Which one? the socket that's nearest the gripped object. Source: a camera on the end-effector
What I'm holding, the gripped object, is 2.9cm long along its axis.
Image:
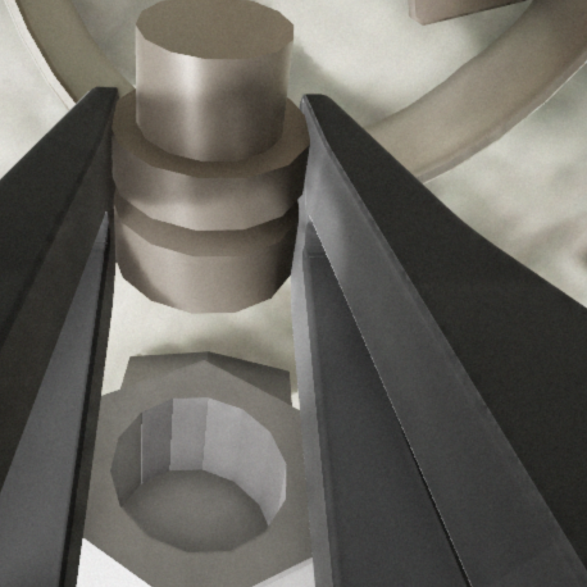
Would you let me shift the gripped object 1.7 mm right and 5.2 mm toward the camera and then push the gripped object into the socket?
Yes. It's already straight, so go ahead.
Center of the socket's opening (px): (199, 467)
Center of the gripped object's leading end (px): (202, 249)
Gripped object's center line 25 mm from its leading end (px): (215, 63)
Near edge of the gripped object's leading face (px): (196, 314)
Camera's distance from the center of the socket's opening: 11.4 cm
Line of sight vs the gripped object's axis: 50 deg
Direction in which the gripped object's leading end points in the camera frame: [-0.03, 0.83, 0.55]
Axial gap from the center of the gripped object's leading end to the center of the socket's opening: 34.4 mm
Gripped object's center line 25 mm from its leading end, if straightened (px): (215, 61)
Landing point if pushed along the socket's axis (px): (189, 434)
